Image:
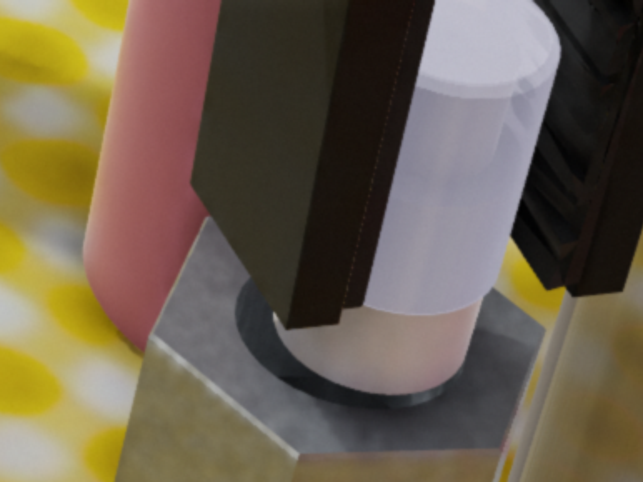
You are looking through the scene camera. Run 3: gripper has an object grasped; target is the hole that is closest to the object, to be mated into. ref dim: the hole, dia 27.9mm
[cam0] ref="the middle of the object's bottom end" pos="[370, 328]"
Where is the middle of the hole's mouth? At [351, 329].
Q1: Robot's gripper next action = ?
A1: Shift the object 2.1 mm left and 2.5 mm to the far side. Then push it straight in.
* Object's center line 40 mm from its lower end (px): [445, 57]
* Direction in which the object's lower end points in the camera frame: [-0.20, 0.73, 0.66]
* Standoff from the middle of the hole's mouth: 3.0 mm
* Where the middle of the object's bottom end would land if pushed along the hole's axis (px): [365, 347]
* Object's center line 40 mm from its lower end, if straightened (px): [446, 55]
